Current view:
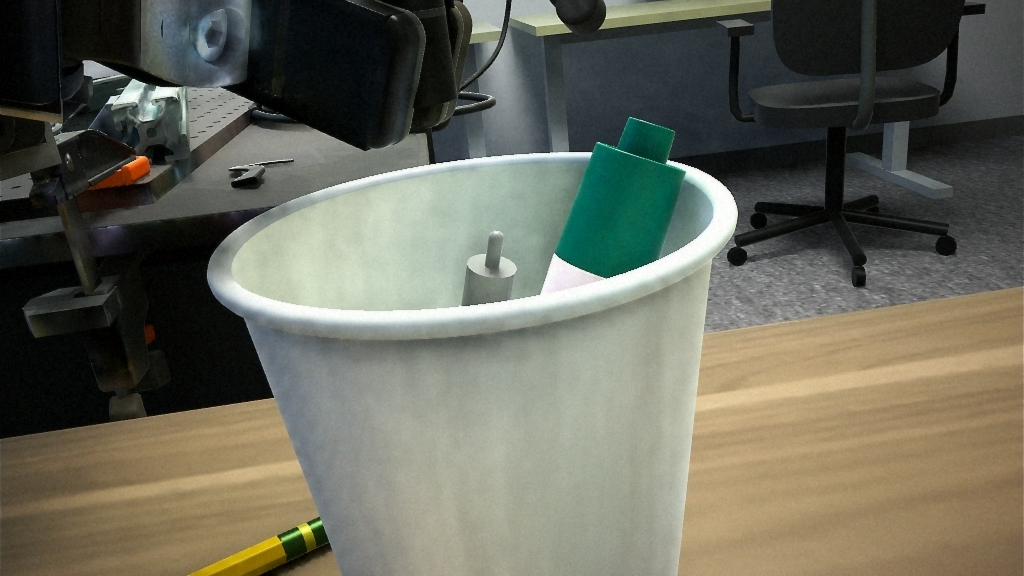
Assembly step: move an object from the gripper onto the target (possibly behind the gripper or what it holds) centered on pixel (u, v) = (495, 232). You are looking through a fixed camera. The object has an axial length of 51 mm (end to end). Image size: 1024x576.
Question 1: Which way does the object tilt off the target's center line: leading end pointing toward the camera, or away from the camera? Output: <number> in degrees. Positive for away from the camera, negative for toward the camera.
1
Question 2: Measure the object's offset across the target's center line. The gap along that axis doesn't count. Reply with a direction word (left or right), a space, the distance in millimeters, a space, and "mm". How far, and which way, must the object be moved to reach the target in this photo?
right 9.9 mm
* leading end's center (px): (420, 101)
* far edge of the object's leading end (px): (421, 96)
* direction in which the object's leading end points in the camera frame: [0.11, 0.92, 0.37]
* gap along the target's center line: 23.7 mm
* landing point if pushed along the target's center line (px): (439, 239)
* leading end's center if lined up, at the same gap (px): (480, 94)
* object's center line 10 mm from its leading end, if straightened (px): (411, 38)
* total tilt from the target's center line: 1°
